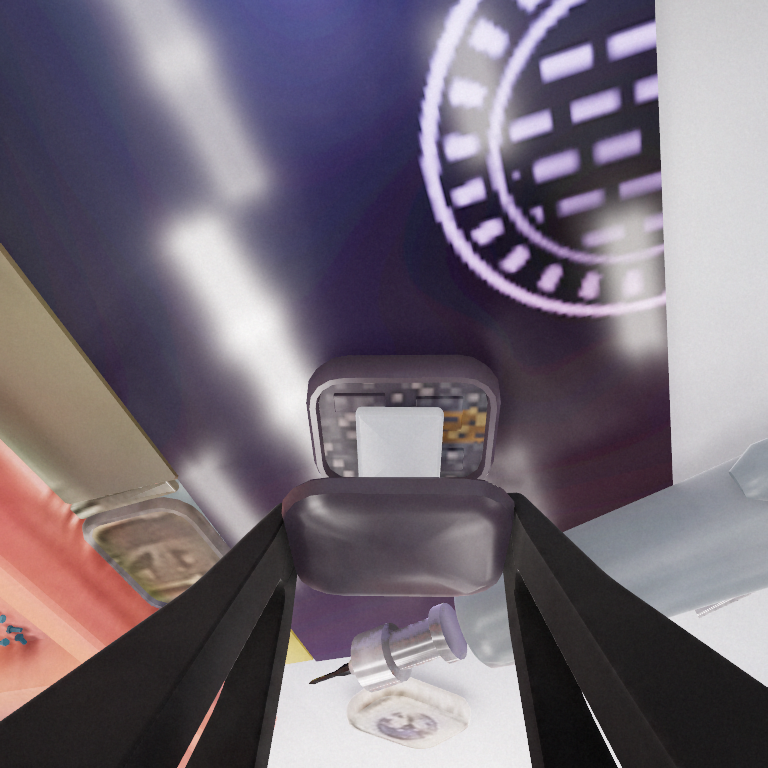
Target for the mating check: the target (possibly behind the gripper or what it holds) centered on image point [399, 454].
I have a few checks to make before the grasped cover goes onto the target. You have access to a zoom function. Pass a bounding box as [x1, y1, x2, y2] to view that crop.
[200, 250, 570, 620]
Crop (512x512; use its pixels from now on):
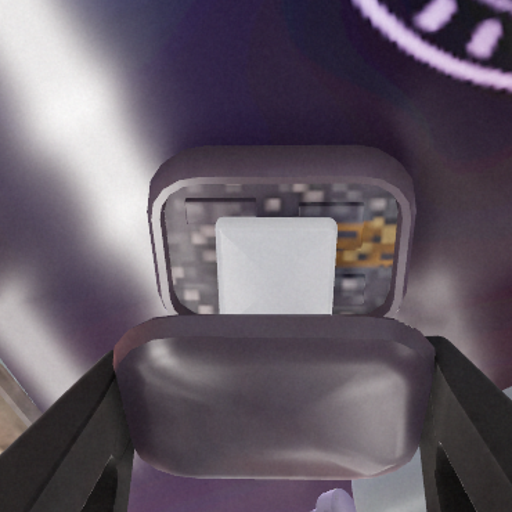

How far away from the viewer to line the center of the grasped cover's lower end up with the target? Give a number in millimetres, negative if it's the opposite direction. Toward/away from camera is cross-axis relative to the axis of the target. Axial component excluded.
+3.3

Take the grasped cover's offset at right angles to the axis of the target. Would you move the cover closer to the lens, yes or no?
No

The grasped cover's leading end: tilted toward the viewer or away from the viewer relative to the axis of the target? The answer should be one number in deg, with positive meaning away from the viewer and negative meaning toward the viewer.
-4.7
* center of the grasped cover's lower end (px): [274, 394]
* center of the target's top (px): [275, 282]
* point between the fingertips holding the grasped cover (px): [274, 375]
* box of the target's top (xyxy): [213, 226, 339, 333]
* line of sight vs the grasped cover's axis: 55.7°
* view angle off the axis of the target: 43.0°
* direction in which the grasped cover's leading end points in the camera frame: [0.02, -0.65, 0.76]
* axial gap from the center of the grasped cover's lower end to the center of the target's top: 26.5 mm
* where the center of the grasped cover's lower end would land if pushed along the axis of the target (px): [275, 267]
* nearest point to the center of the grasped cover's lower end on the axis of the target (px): [274, 410]
